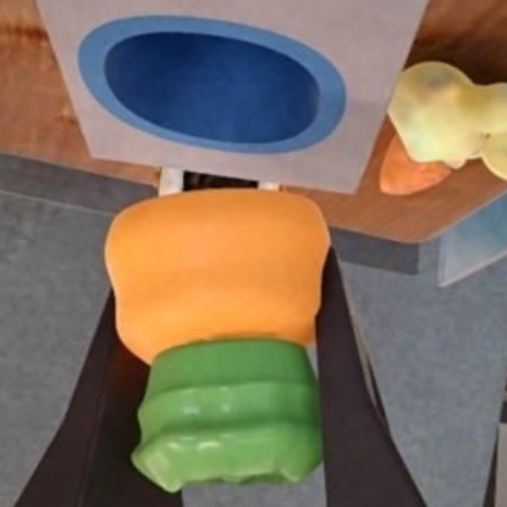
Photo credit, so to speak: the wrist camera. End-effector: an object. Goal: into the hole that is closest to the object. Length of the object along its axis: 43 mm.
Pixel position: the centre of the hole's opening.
[213, 93]
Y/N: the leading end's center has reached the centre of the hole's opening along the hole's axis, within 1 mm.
No
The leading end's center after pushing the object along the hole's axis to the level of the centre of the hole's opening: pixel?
[238, 98]
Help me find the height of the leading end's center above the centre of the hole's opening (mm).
24
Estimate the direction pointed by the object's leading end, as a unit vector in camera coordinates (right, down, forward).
[-0.06, -0.95, 0.31]
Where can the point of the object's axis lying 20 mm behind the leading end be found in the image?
[224, 341]
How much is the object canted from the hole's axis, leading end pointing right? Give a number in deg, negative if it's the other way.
-12
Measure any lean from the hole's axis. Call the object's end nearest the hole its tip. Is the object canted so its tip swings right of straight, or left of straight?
Left
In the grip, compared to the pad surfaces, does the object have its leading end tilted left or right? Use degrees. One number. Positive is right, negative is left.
-1
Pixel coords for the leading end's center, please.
[217, 225]
